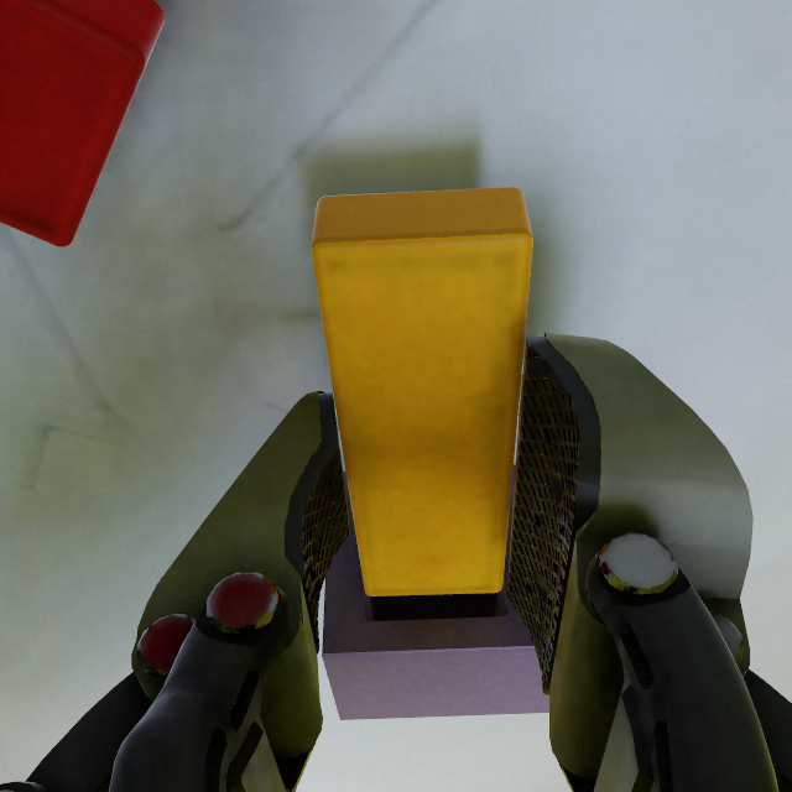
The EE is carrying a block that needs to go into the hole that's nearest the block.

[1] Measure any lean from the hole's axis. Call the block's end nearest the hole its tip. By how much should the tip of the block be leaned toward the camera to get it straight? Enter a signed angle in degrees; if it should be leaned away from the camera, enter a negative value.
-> -3°
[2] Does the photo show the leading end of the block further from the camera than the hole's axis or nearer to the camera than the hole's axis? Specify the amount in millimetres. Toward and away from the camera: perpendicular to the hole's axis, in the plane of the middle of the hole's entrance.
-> 0.0 mm
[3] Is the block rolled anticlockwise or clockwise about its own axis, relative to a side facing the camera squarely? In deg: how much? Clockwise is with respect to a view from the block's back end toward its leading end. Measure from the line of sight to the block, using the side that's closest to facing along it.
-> 0°
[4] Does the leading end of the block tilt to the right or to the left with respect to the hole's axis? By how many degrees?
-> Right, 1°
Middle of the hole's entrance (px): (434, 587)
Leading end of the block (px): (432, 570)
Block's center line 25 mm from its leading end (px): (430, 501)
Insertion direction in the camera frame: [0.04, 0.66, 0.75]
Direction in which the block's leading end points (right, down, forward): [0.05, 0.70, 0.71]
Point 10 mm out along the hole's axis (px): (434, 565)
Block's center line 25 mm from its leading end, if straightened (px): (431, 507)
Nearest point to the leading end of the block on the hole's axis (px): (434, 570)
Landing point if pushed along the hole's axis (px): (433, 587)
